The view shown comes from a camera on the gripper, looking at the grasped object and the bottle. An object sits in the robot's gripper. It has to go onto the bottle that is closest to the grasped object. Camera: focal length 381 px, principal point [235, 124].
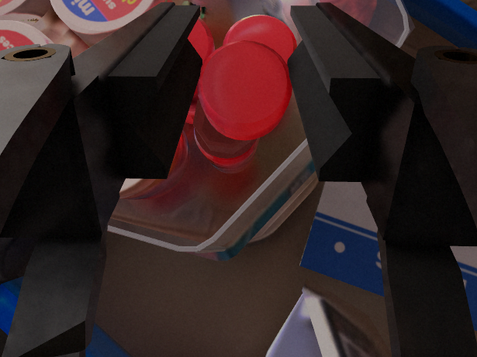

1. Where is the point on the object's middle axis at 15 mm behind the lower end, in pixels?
[244, 86]

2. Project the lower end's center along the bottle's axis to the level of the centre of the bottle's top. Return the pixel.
[244, 105]

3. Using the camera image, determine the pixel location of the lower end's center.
[244, 99]

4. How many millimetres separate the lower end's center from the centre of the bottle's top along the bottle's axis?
Hard to tell when looking along the axis: probably 4 to 19 mm. A look from the side would help.

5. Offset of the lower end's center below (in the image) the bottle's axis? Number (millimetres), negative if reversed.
-4.3

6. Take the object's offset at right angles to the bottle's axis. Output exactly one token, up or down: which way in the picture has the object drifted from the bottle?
up

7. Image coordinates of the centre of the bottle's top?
[224, 116]

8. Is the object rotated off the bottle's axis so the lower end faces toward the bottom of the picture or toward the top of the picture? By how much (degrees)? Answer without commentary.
0 degrees

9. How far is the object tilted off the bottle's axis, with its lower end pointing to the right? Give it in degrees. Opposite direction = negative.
0

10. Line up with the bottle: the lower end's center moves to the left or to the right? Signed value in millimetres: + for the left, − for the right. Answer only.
7.2

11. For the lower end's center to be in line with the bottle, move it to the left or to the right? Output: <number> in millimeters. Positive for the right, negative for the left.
-7.2

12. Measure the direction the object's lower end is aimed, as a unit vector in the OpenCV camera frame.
[0.02, 0.20, 0.98]

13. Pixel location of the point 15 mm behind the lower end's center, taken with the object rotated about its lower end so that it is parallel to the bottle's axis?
[244, 86]

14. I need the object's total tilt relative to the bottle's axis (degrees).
0
